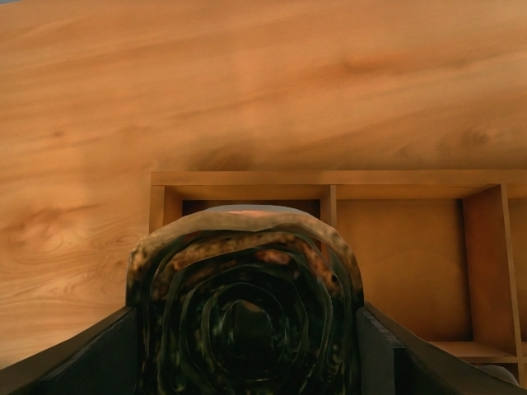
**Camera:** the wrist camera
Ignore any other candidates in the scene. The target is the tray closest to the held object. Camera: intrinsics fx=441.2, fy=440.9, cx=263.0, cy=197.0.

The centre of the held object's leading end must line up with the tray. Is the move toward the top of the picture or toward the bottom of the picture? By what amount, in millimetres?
up, 11 mm
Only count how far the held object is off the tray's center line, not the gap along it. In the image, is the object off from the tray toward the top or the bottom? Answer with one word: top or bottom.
bottom
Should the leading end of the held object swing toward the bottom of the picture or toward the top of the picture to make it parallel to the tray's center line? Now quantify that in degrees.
down, 13°
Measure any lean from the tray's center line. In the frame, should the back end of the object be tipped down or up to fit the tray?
up
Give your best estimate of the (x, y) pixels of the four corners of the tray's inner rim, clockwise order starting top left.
[164, 185], [330, 184], [335, 357], [158, 357]
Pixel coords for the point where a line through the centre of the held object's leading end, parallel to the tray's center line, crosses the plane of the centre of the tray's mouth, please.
[256, 291]
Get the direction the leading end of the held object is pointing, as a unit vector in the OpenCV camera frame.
[0.02, -0.05, 1.00]
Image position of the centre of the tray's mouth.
[247, 268]
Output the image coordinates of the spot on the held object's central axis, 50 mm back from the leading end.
[249, 332]
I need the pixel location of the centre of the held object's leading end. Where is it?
[255, 292]
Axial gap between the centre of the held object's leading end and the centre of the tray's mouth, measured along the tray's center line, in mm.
Can't tell exactly from nearly end-on: about 7 to 29 mm. A side view would help.
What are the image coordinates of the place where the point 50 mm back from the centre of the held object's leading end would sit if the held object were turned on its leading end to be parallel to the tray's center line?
[250, 299]
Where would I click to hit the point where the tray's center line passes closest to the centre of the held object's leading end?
[245, 268]
